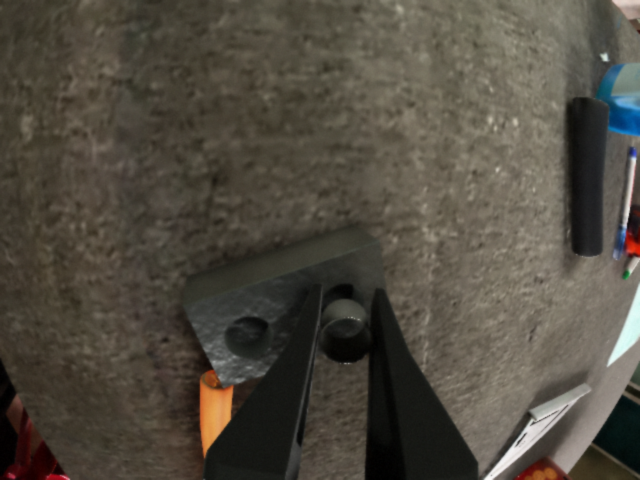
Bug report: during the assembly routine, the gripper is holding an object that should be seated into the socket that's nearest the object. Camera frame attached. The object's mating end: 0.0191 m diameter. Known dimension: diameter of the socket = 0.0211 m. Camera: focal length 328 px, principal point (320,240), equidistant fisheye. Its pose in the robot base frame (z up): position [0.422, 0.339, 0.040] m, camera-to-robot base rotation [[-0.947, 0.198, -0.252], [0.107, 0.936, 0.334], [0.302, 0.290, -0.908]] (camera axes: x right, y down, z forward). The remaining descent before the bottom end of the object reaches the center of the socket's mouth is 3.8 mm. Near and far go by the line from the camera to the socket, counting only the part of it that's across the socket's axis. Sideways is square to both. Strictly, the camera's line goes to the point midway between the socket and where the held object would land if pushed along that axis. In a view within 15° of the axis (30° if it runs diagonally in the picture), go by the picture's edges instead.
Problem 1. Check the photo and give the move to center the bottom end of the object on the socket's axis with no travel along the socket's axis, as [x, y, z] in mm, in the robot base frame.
[-0.7, -4.7, 0.0]
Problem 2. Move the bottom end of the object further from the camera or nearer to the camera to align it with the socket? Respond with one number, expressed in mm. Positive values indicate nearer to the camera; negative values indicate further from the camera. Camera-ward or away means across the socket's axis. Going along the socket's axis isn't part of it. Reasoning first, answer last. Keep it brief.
Leading end at (344,319), socket at (341,305)
Gap along the axis ≈ 3.8 mm
Pushed straight in, it lands at (341,315)
Its miss has a component of 7.2 px further from the camera
Scale that way ≈ 1.83 px/mm
Offset = 7.2 / 1.83 = 3.9 mm
=> 3.9
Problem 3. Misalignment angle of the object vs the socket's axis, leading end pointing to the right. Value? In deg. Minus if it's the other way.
12
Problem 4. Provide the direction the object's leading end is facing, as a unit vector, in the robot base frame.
[-0.32, 0.17, -0.93]
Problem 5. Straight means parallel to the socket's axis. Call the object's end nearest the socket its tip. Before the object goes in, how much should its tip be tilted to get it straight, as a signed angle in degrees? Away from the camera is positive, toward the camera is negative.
-18°
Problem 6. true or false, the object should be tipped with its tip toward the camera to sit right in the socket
true
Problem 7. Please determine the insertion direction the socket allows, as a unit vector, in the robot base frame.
[0.00, 0.00, -1.00]
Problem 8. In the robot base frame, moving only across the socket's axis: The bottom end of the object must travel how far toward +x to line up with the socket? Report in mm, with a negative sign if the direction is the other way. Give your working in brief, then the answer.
Move to the right ≈ 2.7 mm, along [-0.90, -0.45, 0.00]
Move further from the camera ≈ -3.9 mm, along [-0.45, 0.90, 0.00]
x: 2.7 × -0.9 + -3.9 × -0.45 = -0.7 mm
=> -0.7
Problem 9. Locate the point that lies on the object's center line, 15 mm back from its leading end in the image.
(345,334)
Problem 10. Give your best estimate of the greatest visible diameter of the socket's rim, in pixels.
49
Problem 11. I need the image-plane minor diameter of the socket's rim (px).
39
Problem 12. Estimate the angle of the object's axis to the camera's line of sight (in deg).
24
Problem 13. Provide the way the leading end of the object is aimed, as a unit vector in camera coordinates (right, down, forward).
[0.04, -0.17, 0.98]
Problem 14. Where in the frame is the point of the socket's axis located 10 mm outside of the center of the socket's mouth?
(350,316)
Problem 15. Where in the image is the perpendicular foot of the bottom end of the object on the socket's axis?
(344,309)
